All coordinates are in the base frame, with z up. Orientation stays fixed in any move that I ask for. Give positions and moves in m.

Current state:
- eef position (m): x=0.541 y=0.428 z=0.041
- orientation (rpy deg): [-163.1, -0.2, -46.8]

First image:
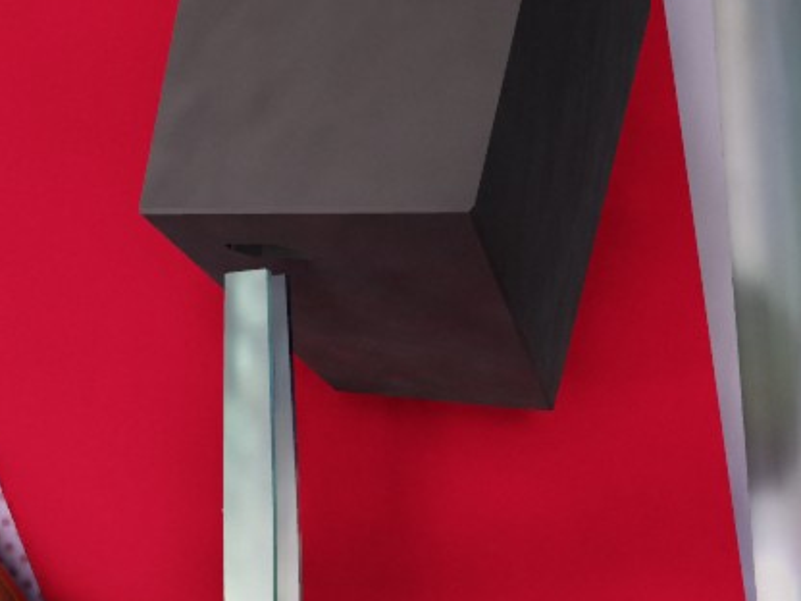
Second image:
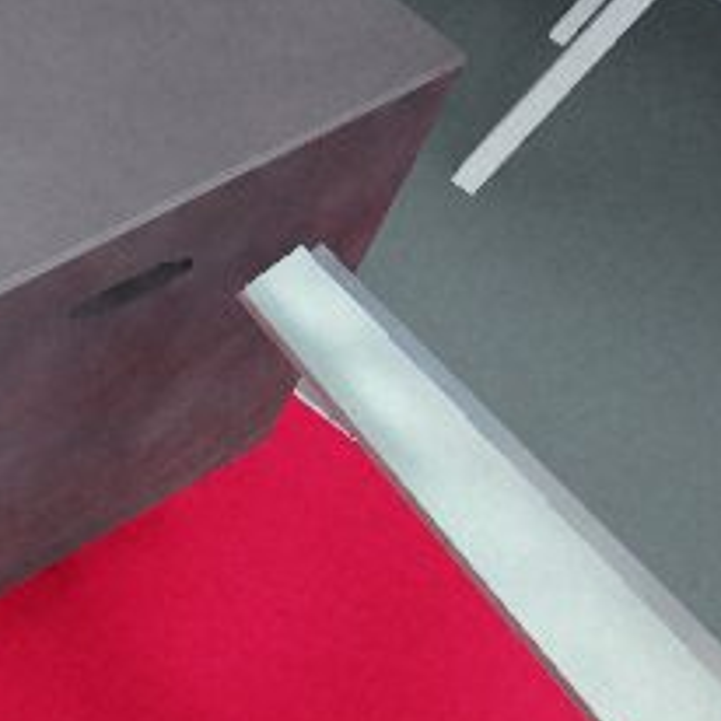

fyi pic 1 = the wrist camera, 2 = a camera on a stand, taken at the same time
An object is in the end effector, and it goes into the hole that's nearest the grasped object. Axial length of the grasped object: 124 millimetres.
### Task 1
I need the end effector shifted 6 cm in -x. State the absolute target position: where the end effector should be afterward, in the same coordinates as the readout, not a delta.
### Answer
x=0.481 y=0.428 z=0.041
